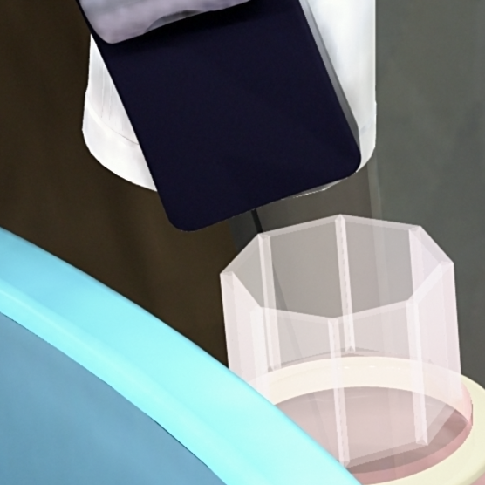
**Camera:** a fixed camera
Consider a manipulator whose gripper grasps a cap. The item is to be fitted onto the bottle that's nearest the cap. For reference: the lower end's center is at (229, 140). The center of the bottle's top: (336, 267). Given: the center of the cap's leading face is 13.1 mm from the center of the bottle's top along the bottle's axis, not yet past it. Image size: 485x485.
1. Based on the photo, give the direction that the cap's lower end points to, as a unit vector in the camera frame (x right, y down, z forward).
[-0.04, 0.89, 0.45]
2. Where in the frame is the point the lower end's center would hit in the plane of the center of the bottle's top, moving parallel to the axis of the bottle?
(239, 246)
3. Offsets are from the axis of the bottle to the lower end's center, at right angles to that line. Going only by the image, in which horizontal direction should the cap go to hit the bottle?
Rightward
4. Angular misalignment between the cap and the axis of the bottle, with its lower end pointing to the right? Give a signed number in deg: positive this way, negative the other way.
-6
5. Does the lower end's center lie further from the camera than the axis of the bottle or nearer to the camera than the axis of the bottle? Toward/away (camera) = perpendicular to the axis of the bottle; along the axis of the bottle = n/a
further
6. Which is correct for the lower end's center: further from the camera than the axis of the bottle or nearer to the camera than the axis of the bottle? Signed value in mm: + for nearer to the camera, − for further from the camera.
-7
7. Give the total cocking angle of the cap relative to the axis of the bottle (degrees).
6
